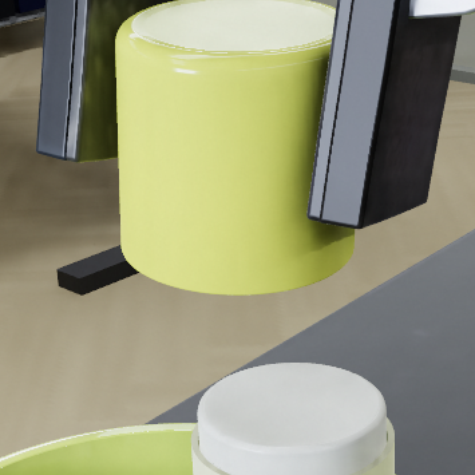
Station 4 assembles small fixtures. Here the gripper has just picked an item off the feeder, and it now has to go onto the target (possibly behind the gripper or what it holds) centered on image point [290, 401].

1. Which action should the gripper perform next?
Tilt the item's tail end 3 deg left and 4 deg to the far side, pivoting on its bottom. Shift the item 6.3 mm right and 8.7 mm to the near side. Then slide it straight on.
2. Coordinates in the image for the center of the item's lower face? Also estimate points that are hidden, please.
[236, 243]
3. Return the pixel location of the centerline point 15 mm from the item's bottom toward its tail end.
[237, 136]
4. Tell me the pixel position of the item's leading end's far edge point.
[237, 198]
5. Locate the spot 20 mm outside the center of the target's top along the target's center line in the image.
[286, 261]
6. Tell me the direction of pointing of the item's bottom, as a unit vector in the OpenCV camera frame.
[0.03, 0.88, 0.47]
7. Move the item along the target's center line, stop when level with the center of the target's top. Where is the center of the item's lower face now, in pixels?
[242, 373]
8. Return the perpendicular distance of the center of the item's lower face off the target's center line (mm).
10.8
